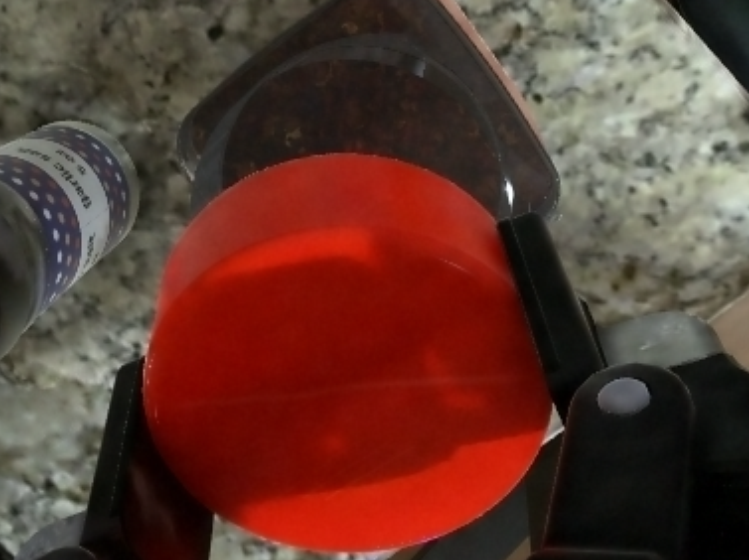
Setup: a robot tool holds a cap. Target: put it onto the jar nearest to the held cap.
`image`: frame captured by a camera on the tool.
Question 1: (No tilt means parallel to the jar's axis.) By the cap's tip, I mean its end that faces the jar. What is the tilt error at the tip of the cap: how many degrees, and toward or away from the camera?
11° toward the camera

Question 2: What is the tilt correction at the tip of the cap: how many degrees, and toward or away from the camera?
11° away from the camera

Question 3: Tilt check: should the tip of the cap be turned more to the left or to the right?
right

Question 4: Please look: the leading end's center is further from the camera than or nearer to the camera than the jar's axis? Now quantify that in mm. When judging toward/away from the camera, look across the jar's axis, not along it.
12.2 mm further

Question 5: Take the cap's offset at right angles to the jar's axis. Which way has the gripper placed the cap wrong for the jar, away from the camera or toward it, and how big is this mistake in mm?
Away from the camera, 12.2 mm.

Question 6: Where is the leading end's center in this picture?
(341, 316)

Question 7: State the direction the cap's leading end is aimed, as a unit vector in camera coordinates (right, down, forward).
[0.03, -0.49, 0.87]

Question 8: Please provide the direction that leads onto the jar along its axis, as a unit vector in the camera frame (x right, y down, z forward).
[0.16, -0.27, 0.95]

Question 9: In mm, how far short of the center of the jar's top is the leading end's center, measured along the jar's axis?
8.3 mm

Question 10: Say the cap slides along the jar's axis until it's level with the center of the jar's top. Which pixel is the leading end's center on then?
(346, 298)
